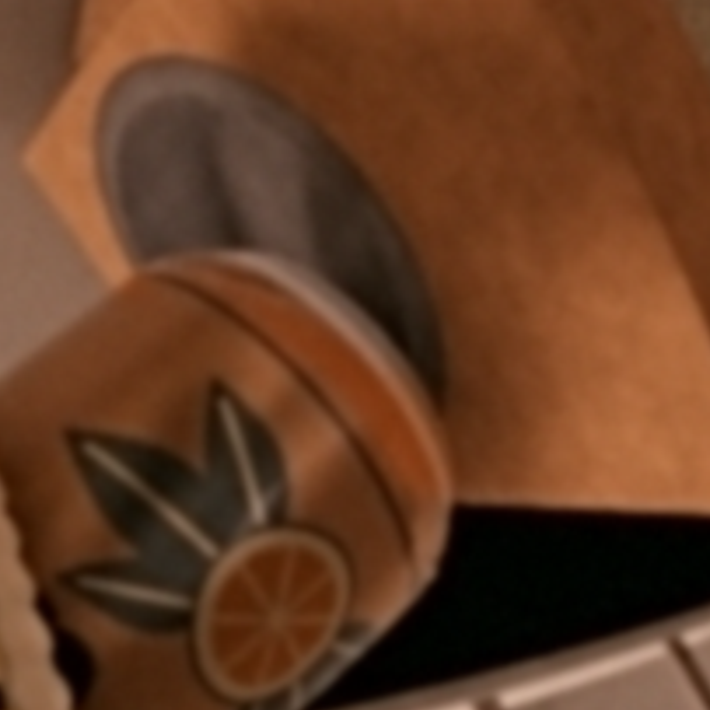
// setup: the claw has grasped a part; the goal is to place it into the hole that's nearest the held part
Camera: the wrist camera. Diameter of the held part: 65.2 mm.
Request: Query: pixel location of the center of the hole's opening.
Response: (248, 277)

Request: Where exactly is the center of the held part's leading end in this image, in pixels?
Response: (326, 391)

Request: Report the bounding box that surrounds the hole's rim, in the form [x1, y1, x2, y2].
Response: [116, 93, 409, 440]

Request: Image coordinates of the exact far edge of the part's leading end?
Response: (272, 420)

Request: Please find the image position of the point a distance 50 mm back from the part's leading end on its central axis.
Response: (82, 599)

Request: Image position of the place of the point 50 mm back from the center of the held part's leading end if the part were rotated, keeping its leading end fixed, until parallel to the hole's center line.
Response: (83, 595)

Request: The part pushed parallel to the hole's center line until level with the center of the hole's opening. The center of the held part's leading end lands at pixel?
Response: (347, 374)

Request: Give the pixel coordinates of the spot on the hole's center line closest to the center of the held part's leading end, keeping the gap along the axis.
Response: (227, 292)

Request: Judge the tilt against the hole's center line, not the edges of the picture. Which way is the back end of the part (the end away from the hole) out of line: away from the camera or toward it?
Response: Away from the camera

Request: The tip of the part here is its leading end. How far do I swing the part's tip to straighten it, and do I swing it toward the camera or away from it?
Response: 4.3°, away from the camera

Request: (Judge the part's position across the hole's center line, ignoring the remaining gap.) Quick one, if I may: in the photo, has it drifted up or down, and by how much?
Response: Down, 22.3 mm

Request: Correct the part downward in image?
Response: No

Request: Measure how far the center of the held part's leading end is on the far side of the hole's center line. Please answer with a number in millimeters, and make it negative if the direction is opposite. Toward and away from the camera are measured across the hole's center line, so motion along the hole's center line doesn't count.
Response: -5.5

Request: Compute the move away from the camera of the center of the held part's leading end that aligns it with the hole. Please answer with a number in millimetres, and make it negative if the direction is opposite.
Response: +5.5
